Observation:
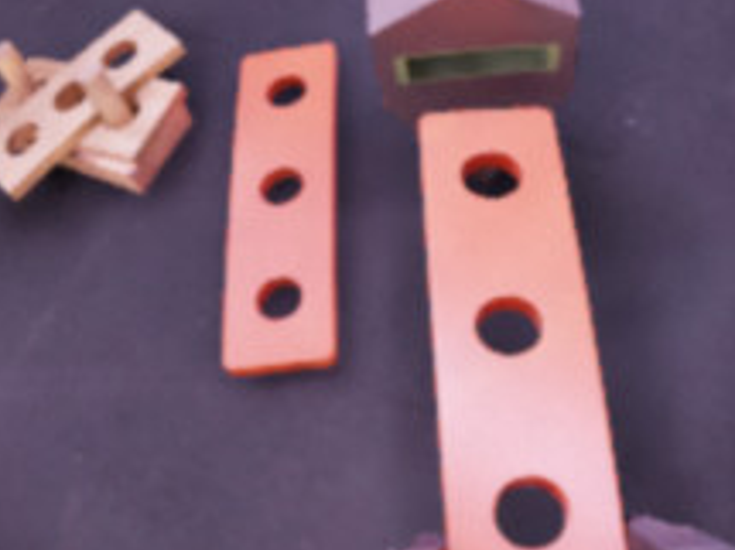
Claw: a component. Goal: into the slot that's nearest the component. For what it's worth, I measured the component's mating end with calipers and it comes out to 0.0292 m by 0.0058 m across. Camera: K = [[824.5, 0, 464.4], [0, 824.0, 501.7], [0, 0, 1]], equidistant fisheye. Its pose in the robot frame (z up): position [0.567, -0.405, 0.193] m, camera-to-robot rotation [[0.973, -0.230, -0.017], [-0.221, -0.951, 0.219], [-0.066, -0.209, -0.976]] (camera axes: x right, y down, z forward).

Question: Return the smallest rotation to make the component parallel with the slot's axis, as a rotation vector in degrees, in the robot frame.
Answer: [4, 0, 0]

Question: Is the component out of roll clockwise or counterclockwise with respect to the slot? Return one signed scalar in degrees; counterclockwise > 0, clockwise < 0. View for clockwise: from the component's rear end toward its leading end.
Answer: -3

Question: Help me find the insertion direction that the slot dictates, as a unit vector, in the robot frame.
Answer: [0.14, 0.99, 0.00]

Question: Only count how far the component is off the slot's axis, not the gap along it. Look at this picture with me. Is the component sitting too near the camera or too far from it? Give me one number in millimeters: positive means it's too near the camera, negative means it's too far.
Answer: -4 mm

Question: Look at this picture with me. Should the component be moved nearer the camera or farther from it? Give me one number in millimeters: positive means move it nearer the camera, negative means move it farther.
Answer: +4 mm

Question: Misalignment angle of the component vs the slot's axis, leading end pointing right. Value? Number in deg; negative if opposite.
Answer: 0

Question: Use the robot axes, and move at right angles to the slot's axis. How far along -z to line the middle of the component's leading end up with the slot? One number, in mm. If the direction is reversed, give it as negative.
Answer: -4

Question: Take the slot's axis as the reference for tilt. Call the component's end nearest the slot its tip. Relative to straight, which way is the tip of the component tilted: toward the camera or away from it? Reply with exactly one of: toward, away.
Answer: away

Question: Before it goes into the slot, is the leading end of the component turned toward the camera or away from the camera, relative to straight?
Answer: away

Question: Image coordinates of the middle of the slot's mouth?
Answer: [477, 62]

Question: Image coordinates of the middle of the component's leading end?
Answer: [484, 117]

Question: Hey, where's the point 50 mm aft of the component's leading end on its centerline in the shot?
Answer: [508, 310]

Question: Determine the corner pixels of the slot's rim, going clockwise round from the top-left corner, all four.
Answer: [405, 58], [548, 45], [547, 69], [409, 81]

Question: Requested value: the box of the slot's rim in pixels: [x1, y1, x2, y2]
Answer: [405, 45, 548, 81]

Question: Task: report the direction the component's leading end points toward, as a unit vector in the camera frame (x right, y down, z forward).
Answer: [-0.08, -0.96, 0.27]

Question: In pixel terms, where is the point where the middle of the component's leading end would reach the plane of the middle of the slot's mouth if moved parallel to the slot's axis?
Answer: [478, 74]
